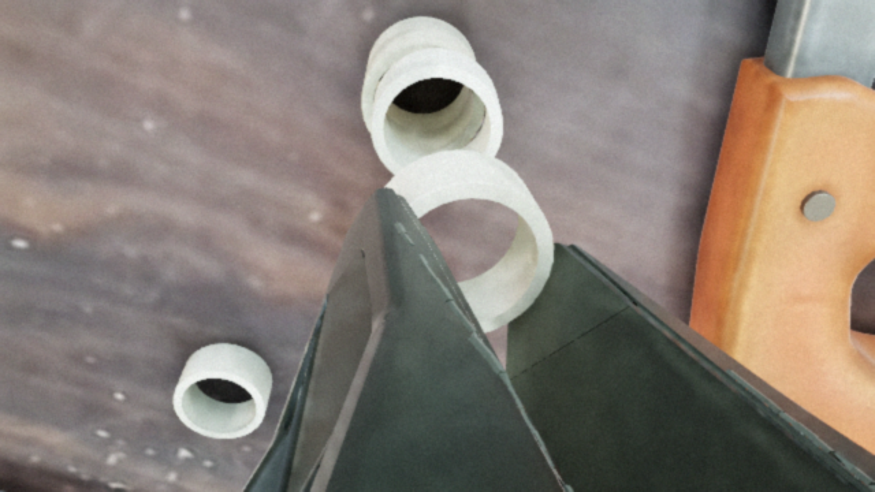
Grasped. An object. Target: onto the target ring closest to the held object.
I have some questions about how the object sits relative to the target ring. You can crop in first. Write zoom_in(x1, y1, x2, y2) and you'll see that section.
zoom_in(260, 0, 610, 350)
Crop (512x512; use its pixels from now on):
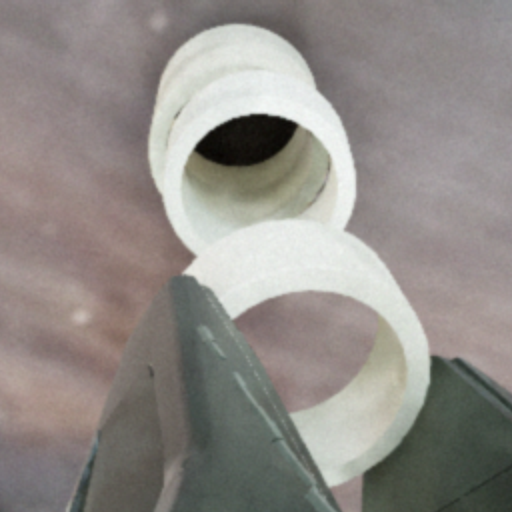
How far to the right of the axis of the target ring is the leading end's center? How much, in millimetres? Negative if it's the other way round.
1
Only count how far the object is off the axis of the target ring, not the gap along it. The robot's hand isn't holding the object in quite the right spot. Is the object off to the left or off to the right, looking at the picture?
It's off to the right.
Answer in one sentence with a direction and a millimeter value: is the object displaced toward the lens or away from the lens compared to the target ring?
It is displaced 2 mm away from the lens.
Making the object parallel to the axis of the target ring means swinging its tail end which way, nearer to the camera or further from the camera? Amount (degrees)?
Further, 0.8 deg
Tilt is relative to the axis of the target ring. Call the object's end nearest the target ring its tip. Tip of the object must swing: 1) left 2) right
2
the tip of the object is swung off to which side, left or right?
left
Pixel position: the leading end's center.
(282, 331)
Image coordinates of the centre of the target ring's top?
(259, 190)
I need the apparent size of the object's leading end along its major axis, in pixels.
241 px
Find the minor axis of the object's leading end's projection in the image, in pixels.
210 px
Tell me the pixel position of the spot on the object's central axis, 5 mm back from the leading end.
(292, 358)
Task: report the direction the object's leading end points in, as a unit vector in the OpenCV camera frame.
[-0.15, -0.48, 0.86]
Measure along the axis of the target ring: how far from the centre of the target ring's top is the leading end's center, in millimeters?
28 mm
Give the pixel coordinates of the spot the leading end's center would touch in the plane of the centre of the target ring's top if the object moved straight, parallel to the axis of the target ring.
(272, 207)
